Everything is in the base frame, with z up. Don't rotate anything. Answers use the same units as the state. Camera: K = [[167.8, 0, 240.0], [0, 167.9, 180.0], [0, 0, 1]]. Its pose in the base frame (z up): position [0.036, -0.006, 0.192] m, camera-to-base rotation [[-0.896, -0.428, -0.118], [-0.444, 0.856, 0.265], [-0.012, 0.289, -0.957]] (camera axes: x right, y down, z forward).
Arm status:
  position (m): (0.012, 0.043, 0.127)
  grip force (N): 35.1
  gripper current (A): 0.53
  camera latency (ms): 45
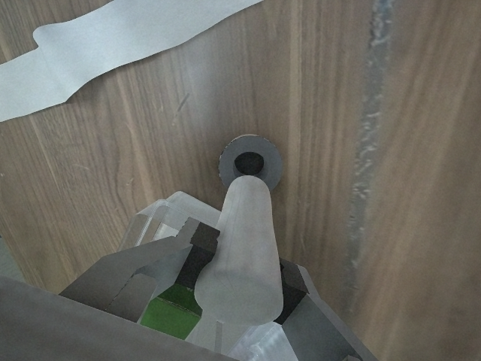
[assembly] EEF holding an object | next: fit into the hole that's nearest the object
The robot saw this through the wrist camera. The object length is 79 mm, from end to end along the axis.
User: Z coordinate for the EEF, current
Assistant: 0.127
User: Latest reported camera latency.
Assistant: 45 ms
